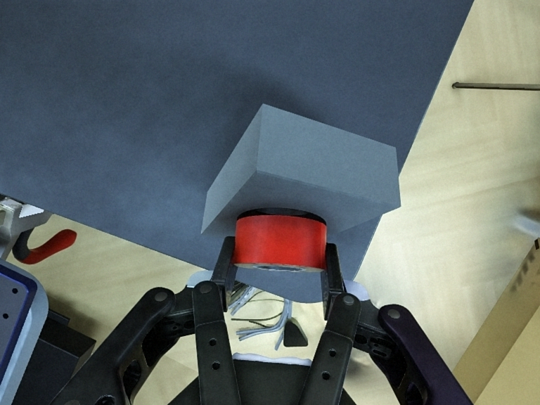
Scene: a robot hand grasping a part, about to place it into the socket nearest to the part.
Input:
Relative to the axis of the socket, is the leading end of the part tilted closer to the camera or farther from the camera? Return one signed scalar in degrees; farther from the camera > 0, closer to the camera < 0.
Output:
-6

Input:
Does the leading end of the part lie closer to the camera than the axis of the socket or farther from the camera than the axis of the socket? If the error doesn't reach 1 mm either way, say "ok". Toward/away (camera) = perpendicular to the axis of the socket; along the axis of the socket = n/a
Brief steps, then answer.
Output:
Leading end at (281, 225), socket at (281, 223)
Gap along the axis ≈ 2.7 mm
Pushed straight in, it lands at (281, 220)
Its miss has a component of 2.8 px closer to the camera
Scale that way ≈ 0.54 px/mm
Offset = 2.8 / 0.54 = 5.2 mm
Answer: closer

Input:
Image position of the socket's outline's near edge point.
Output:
(282, 207)

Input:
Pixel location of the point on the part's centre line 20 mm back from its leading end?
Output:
(279, 260)

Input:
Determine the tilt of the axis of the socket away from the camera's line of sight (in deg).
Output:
72°

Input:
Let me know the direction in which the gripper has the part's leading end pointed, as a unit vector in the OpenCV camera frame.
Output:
[0.06, -0.96, 0.27]

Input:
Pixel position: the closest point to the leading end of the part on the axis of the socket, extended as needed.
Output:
(281, 228)
